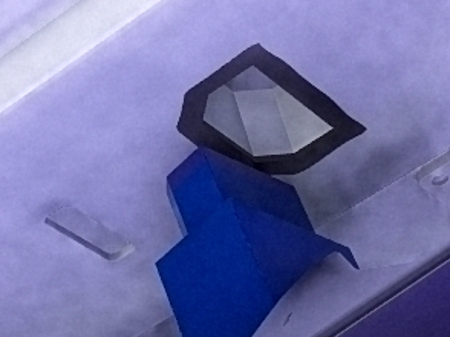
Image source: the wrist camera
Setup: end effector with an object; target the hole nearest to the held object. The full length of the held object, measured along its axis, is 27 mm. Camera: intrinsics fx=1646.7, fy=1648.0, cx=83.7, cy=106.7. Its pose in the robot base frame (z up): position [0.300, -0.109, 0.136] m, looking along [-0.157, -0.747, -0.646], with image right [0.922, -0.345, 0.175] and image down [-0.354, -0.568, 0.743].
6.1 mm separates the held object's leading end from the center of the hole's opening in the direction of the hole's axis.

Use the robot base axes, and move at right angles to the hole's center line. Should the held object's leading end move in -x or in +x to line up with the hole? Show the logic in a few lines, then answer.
Move right ≈ 6.6 mm, along [1.00, -0.10, 0.00]
Move away from the camera ≈ -1.9 mm, along [-0.10, -1.00, 0.00]
x: 6.6 × 1.0 + -1.9 × -0.1 = 6.8 mm
So: +x
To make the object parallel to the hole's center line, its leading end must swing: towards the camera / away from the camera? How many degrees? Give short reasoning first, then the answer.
If it were straight, the object would be seen about 54° from end-on
It's seen about 53° from end-on
Its rear end leans 54 - 53 = 1° towards the camera, so its leading end points away from the camera
So: towards, 1°
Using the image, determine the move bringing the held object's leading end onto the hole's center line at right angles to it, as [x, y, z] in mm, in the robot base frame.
[6.8, 1.2, 0.0]
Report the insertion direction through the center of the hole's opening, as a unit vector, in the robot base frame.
[0.00, 0.00, -1.00]
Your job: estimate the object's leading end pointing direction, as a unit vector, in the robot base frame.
[-0.09, 0.00, -1.00]
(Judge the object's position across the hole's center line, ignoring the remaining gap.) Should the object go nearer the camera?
Yes
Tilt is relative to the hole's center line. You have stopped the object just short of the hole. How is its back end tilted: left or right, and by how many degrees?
Right, 5°
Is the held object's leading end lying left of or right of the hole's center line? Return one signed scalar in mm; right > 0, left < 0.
-6.6
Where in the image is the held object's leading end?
x=225, y=187
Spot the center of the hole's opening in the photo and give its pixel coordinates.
x=264, y=121
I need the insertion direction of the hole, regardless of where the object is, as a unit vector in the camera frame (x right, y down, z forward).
[-0.18, -0.74, 0.65]
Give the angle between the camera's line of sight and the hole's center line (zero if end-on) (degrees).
52°
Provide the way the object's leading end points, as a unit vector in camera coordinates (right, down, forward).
[-0.26, -0.71, 0.66]
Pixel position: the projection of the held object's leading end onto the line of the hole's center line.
x=277, y=161
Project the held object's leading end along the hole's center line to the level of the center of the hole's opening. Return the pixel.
x=213, y=147
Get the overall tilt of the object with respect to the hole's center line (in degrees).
5°
